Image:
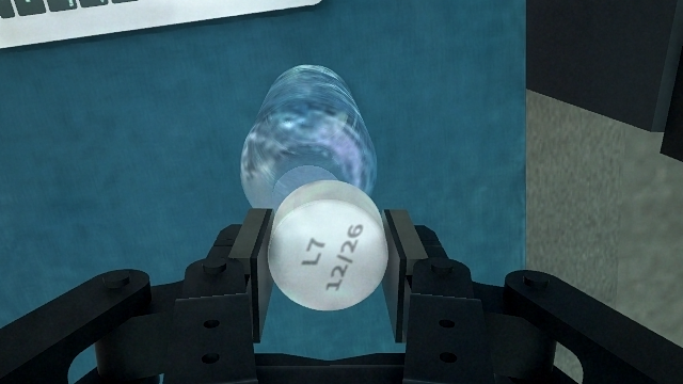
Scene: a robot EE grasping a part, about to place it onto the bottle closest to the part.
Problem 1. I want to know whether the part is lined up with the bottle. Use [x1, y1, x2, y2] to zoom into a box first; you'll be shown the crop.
[240, 90, 430, 280]
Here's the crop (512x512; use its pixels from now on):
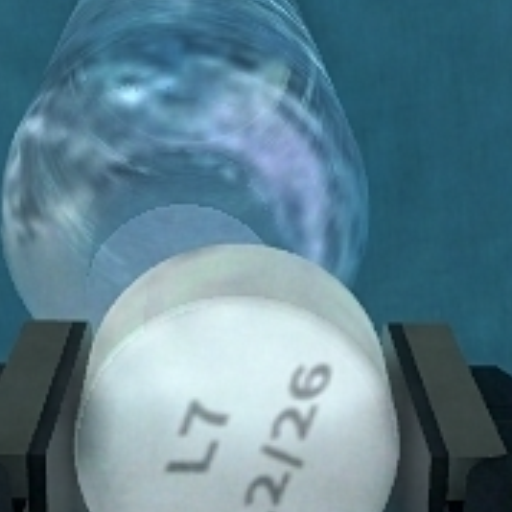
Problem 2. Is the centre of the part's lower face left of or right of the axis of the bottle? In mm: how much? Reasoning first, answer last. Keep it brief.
Leading end at (236, 385), bottle at (184, 300)
Gap along the axis ≈ 35.5 mm
Pushed straight on, it lands at (226, 280)
Its miss has a component of 43.1 px right
Scale that way ≈ 7.62 px/mm
Offset = 43.1 / 7.62 = 5.7 mm
Answer: Right, 5.7 mm
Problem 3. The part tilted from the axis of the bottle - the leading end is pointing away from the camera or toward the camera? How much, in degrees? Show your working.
Leading end at (236, 385)
10 mm back along its center line: (237, 422)
If it were straight, that would be at (240, 424)
The difference has a component of 2.2 px toward the camera
At about 9.04 px/mm, that's 2.2 / 9.04 = 0.2 mm
Its back end leans asin(0.2 / 10) = 1° that way, so its leading end points away from the camera
Answer: Away, 1°
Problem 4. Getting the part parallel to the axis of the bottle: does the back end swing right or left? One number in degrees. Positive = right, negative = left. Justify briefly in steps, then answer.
Leading end at (236, 385)
10 mm back along its center line: (237, 422)
If it were straight, that would be at (240, 424)
The difference has a component of 2.5 px left
At about 9.89 px/mm, that's 2.5 / 9.89 = 0.3 mm
Its back end leans asin(0.3 / 10) = 2° that way, so its leading end points right
Answer: 2
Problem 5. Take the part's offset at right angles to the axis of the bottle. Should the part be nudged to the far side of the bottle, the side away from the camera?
Yes
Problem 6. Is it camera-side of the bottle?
Yes.
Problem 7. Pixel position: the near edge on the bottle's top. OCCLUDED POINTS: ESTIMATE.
(179, 204)
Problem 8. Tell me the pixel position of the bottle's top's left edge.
(84, 305)
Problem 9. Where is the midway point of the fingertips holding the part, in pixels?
(236, 428)
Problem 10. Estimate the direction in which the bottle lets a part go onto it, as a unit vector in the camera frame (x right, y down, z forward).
[-0.06, -0.32, 0.95]
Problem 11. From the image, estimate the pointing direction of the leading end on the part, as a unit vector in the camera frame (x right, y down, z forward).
[-0.04, -0.30, 0.95]
